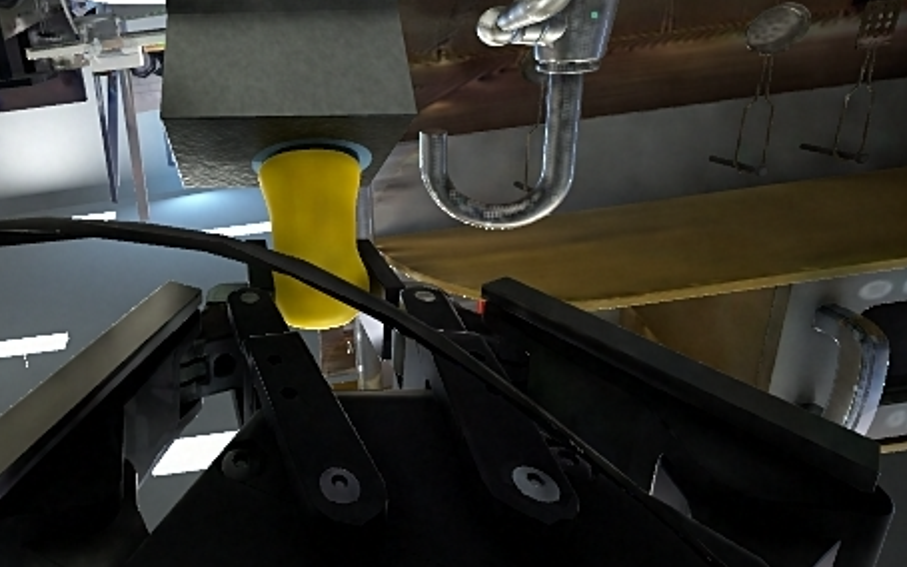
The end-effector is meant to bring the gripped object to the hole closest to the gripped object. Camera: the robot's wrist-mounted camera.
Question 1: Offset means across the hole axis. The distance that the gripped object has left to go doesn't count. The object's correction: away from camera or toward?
Away from the camera.

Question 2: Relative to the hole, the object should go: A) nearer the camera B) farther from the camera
B

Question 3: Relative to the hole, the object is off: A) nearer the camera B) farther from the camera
A

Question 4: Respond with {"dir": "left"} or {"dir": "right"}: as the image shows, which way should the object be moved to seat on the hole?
{"dir": "right"}

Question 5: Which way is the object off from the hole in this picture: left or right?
left

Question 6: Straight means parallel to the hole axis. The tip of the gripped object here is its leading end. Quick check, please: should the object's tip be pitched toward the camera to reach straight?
No
